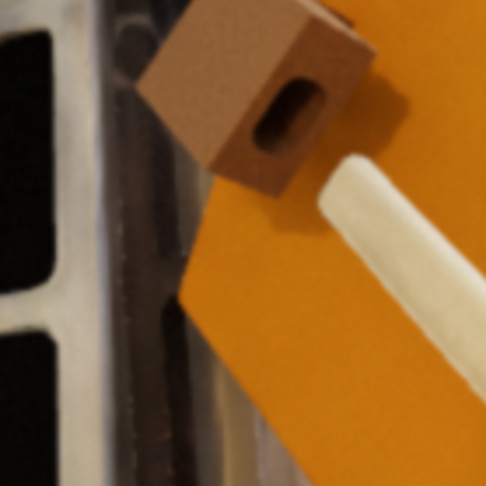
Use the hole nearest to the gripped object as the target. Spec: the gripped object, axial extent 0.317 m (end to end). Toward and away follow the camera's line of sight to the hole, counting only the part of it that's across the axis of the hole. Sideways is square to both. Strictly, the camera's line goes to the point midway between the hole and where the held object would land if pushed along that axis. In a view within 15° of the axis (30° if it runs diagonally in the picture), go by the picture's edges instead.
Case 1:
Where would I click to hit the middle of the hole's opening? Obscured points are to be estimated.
[290, 117]
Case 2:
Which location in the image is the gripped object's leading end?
[339, 179]
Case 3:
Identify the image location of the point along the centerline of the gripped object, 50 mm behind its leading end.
[462, 309]
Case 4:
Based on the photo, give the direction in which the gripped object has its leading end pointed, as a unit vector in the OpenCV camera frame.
[-0.55, -0.46, 0.69]
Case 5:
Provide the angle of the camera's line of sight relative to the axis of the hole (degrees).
40 degrees
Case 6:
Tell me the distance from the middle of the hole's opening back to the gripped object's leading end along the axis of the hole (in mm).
20 mm
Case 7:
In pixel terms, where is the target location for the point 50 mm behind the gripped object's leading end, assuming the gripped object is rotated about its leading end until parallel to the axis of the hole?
[467, 308]
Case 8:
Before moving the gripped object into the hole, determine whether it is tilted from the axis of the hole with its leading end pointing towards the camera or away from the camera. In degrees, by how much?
away, 1 degree
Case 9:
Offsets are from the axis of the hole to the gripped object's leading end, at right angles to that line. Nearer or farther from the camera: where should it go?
nearer
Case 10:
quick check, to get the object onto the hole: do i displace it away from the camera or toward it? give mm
toward the camera, 6 mm
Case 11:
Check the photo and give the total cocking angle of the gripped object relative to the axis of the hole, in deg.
2 degrees
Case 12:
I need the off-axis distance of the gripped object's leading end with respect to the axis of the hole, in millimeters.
6 mm
